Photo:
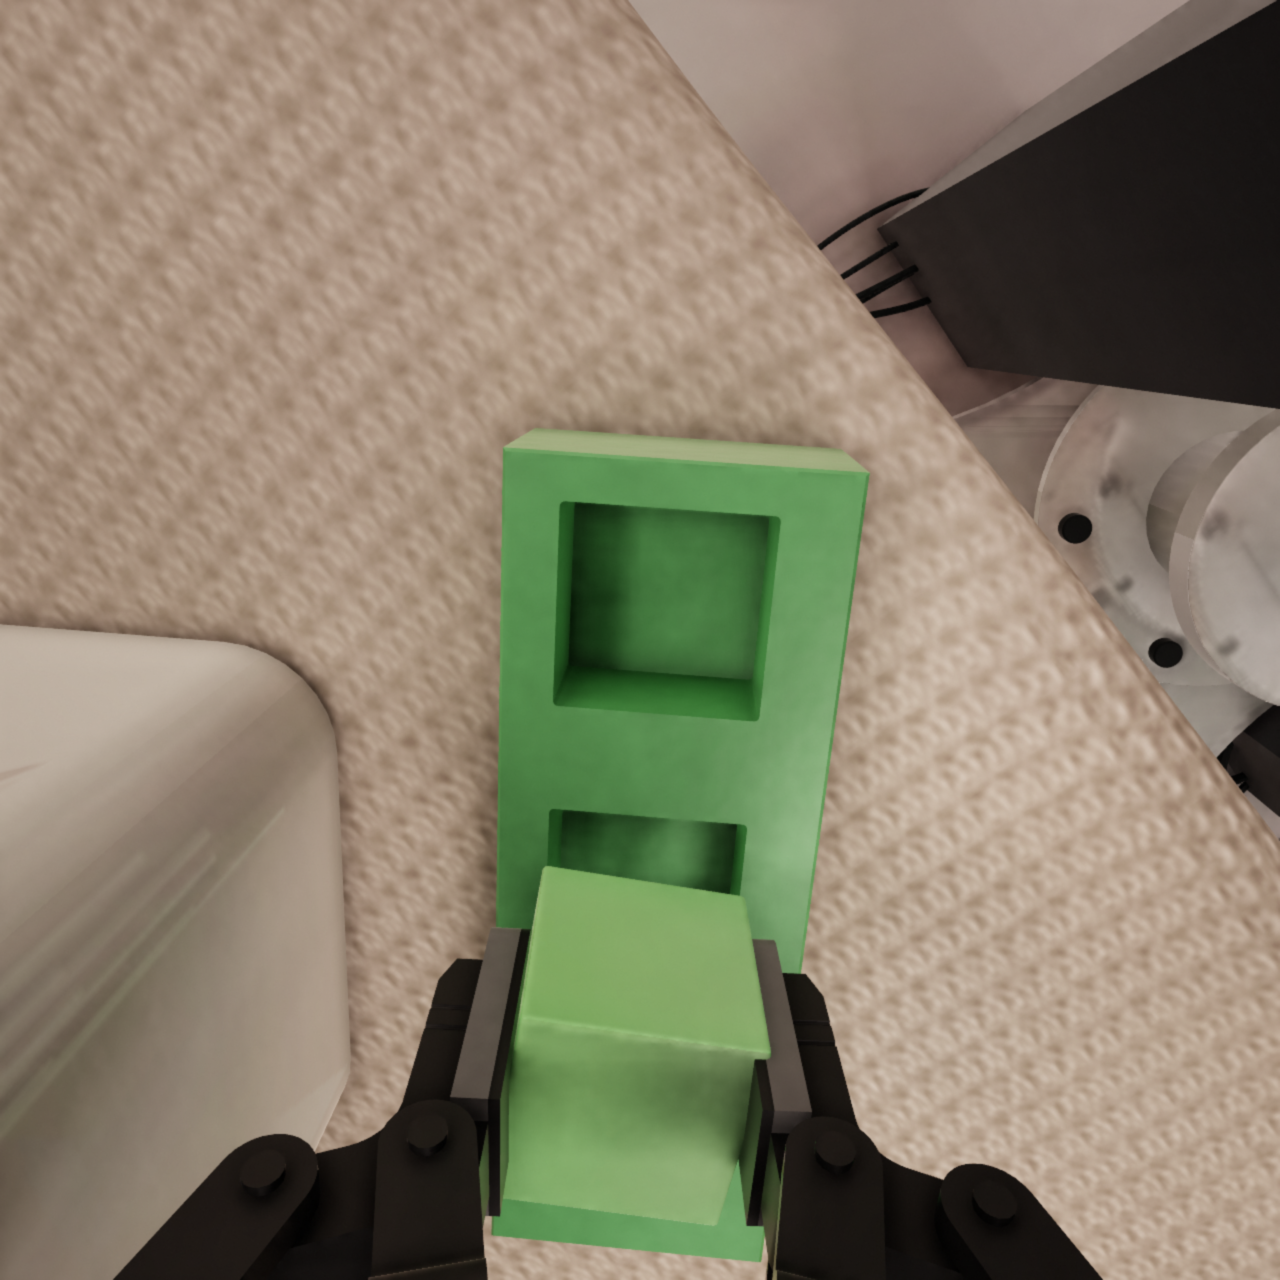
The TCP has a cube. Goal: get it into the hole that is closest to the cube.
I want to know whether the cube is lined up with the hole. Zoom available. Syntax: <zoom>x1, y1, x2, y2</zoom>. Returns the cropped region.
<zoom>270, 680, 810, 1220</zoom>
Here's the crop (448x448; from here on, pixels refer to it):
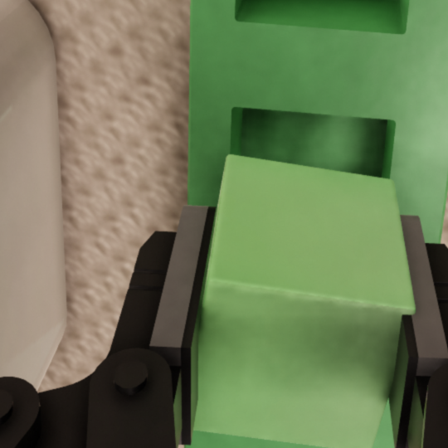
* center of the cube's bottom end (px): (296, 232)
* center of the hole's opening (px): (308, 184)
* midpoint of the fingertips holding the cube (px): (298, 266)
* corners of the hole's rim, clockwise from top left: (231, 106), (396, 120), (381, 257), (226, 243)
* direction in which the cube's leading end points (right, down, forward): [0.00, -0.37, 0.93]
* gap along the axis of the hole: 15 mm
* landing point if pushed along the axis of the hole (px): (300, 193)
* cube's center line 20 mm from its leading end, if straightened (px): (288, 297)
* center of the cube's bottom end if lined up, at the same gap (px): (304, 223)

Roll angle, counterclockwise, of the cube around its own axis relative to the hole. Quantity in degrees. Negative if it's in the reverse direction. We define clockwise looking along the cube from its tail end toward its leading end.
-7

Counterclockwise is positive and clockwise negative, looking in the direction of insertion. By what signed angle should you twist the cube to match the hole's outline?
+7°

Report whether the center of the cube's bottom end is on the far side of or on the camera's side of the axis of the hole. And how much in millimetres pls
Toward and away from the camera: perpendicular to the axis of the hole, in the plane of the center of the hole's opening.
3 mm to the far side

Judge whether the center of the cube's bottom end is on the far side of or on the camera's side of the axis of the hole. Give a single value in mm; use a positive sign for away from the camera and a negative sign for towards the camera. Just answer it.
+3

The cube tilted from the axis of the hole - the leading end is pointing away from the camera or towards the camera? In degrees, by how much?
3° towards

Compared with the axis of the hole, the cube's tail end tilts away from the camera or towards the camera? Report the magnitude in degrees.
3° away

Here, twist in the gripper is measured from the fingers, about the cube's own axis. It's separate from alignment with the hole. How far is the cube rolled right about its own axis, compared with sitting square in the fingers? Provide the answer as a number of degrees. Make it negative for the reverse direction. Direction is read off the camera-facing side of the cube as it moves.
+7
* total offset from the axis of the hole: 3 mm
